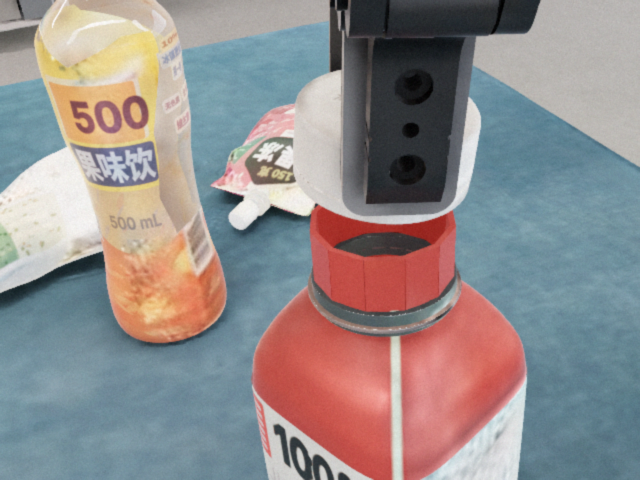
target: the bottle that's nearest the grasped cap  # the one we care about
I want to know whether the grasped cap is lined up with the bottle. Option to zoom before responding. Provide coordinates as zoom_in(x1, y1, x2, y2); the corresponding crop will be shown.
zoom_in(290, 10, 560, 280)
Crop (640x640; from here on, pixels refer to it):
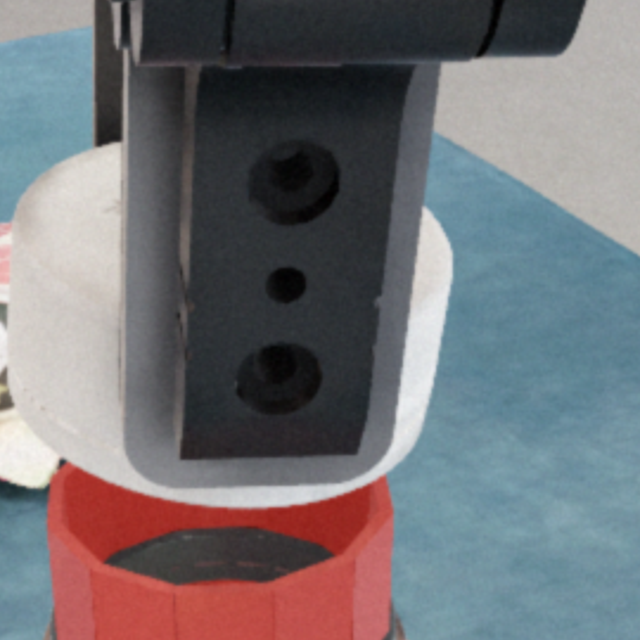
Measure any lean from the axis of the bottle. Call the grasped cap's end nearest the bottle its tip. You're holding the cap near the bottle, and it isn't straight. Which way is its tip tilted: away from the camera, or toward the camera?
away
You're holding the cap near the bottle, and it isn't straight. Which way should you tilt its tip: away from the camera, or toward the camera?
toward
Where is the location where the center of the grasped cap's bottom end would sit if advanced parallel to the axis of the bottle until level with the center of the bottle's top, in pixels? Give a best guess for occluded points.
(217, 485)
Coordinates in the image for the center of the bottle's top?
(216, 494)
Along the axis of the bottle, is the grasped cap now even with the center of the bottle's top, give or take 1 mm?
No
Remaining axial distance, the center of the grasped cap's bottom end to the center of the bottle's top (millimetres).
11 mm
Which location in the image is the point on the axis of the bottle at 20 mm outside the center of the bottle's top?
(211, 314)
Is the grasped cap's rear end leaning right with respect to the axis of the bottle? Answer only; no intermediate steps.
Yes
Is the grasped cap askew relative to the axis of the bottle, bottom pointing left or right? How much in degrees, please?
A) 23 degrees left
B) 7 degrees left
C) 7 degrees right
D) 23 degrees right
B
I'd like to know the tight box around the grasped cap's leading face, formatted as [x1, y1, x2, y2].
[7, 285, 422, 510]
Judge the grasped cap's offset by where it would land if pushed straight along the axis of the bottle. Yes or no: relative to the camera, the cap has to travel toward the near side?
Yes
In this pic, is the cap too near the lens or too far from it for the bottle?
Too far
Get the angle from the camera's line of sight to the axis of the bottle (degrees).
57 degrees
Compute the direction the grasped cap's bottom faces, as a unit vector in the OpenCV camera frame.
[-0.06, 0.79, 0.61]
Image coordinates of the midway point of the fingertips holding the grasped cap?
(225, 265)
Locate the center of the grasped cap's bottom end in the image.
(214, 387)
